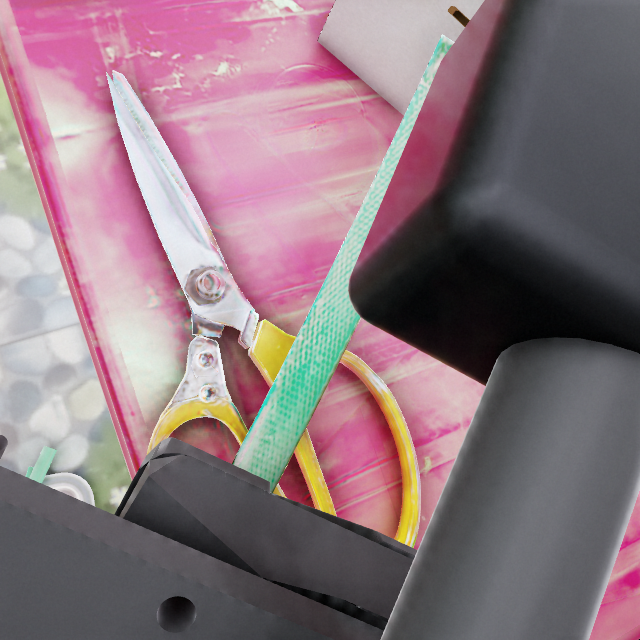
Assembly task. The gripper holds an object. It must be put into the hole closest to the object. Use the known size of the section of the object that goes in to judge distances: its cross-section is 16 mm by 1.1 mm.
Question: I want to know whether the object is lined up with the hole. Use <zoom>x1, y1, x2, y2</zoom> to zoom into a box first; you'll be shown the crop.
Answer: <zoom>420, 0, 530, 110</zoom>
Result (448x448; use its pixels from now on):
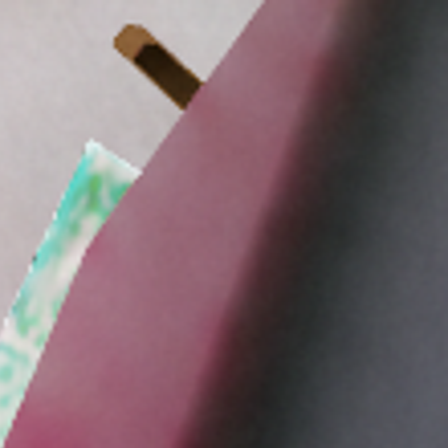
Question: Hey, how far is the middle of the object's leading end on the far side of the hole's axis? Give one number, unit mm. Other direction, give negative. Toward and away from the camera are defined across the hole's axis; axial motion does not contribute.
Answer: 0
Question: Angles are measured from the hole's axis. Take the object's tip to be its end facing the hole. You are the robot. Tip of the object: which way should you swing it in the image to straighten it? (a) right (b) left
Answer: a
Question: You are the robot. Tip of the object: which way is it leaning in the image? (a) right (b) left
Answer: b
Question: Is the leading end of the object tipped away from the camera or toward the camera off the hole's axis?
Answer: toward
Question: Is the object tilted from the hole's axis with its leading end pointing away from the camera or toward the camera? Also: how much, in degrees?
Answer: toward, 9°
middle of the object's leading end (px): (168, 195)
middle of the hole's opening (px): (220, 122)
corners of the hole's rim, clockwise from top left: (148, 35), (311, 186), (290, 206), (130, 58)
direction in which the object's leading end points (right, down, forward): [0.44, -0.89, 0.08]
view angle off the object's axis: 55°
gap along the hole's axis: 9 mm
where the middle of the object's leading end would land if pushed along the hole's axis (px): (220, 122)
